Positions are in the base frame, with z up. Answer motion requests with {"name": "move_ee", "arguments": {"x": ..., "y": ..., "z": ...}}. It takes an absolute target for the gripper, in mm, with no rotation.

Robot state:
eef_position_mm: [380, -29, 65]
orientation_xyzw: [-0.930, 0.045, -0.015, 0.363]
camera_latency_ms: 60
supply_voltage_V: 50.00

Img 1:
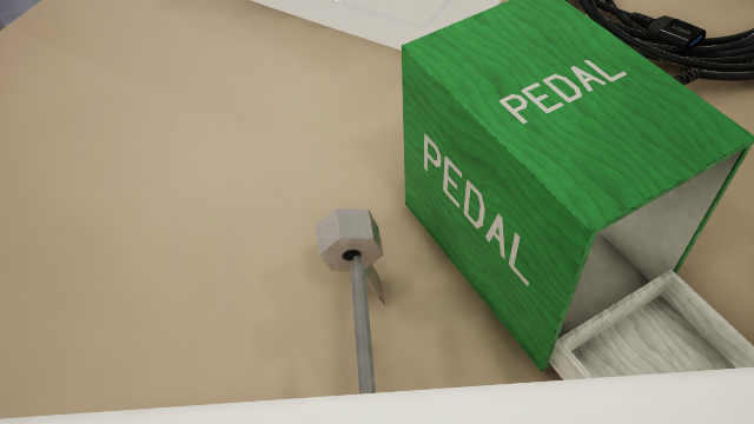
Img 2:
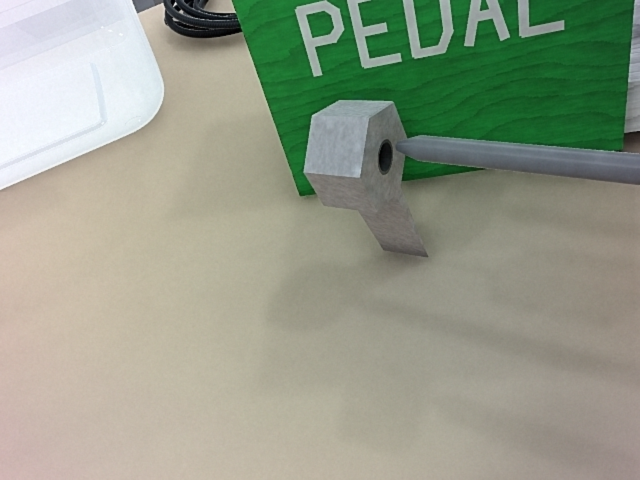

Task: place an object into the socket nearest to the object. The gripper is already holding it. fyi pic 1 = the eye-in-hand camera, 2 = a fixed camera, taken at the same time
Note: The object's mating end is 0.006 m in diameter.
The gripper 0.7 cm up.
{"name": "move_ee", "arguments": {"x": 380, "y": -29, "z": 72}}
